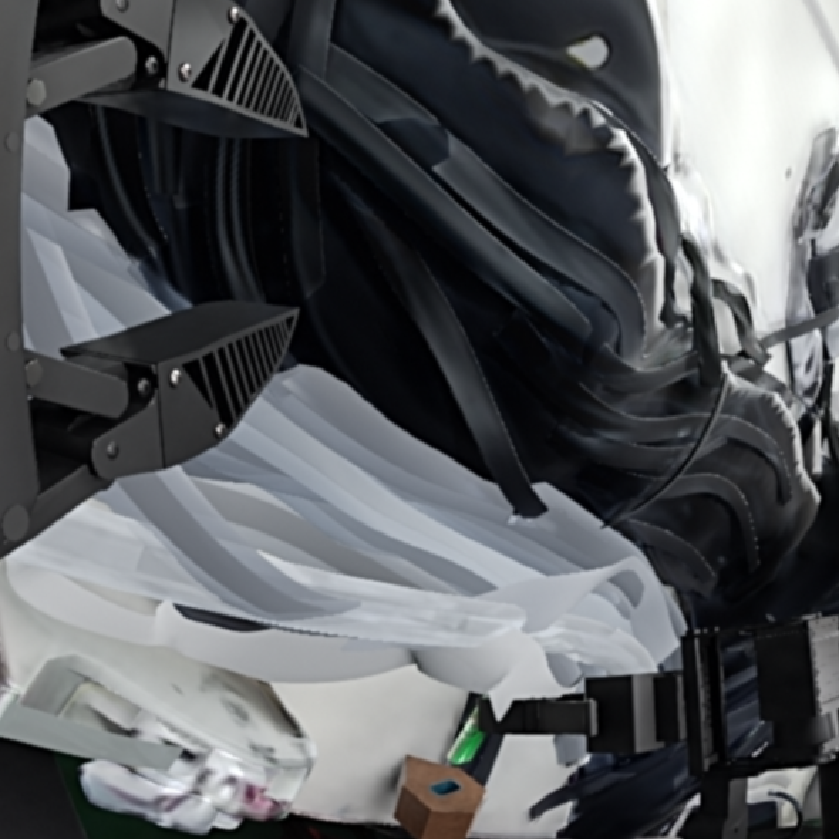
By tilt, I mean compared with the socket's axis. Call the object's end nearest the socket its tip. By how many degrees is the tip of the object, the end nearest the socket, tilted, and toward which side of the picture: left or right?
11° to the left
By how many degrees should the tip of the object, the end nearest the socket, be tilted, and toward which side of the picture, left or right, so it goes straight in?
11° to the right
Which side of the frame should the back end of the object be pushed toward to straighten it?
Left
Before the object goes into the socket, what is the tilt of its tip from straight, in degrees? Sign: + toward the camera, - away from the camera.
+6°
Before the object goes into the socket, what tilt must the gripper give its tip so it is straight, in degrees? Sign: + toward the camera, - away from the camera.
-6°
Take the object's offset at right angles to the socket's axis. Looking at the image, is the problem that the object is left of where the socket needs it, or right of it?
It's right of it.
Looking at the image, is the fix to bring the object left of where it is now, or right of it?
The fix is to bring it left.
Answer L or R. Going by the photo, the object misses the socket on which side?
R
